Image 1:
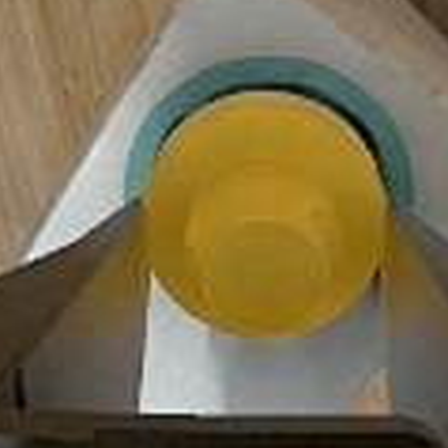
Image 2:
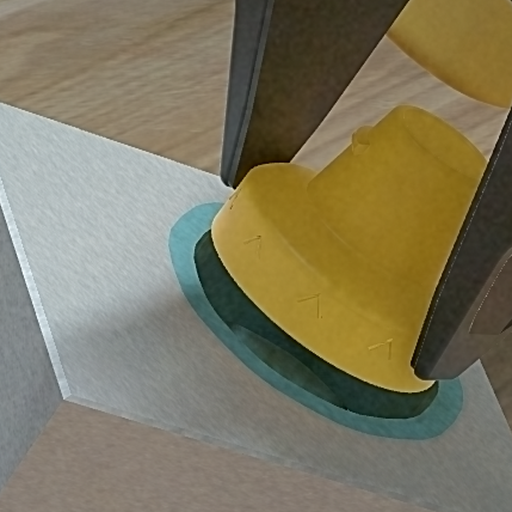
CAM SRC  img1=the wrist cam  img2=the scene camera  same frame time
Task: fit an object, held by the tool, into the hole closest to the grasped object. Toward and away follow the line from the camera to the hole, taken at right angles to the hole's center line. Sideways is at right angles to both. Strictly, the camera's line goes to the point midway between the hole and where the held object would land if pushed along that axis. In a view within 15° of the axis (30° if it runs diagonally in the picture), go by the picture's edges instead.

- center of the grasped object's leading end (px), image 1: (264, 207)
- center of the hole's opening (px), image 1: (268, 197)
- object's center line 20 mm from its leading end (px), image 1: (262, 250)
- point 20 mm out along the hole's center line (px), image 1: (268, 252)
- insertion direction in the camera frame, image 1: [-0.01, -0.44, 0.90]
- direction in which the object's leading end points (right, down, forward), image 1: [0.00, -0.33, 0.94]
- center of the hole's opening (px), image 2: (317, 319)
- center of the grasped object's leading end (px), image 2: (323, 300)
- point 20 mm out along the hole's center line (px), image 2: (388, 219)
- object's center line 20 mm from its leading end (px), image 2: (402, 197)
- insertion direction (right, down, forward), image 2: [-0.50, 0.72, 0.48]
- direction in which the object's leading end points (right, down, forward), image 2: [-0.56, 0.74, 0.38]
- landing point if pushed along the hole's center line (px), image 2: (312, 316)
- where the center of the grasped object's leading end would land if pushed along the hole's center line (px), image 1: (264, 199)

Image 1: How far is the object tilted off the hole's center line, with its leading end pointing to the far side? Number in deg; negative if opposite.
7

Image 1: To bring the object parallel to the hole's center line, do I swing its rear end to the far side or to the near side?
far side

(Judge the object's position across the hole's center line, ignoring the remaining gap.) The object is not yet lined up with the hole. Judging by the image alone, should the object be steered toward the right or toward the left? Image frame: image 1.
Toward the right

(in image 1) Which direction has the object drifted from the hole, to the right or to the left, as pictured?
It has drifted to the left.

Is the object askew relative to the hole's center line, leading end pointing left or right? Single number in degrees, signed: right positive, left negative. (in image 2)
-2

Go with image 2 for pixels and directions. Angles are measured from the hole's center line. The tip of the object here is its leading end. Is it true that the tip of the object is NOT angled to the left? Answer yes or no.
no

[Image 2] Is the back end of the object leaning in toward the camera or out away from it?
away
